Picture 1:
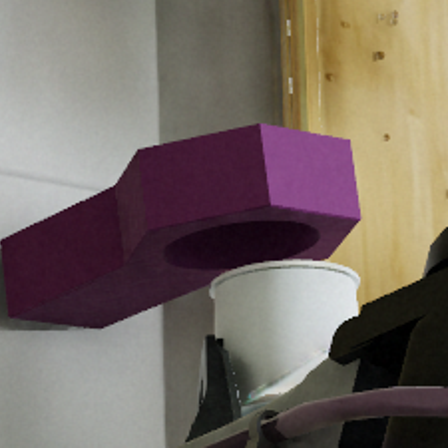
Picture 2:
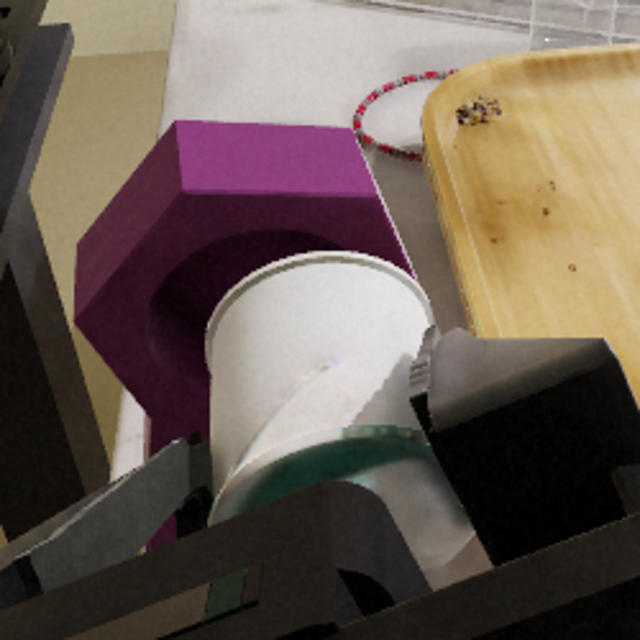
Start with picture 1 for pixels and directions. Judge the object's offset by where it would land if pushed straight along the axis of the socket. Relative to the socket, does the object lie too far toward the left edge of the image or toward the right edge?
It lies too far toward the right edge.
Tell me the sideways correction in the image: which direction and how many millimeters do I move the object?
Left, 12 mm
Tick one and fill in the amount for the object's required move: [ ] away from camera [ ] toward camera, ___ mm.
Toward camera, 1 mm
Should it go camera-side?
Yes.
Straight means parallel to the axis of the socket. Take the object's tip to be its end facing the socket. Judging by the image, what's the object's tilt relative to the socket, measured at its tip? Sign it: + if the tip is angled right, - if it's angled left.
4°
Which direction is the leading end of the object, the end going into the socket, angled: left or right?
right
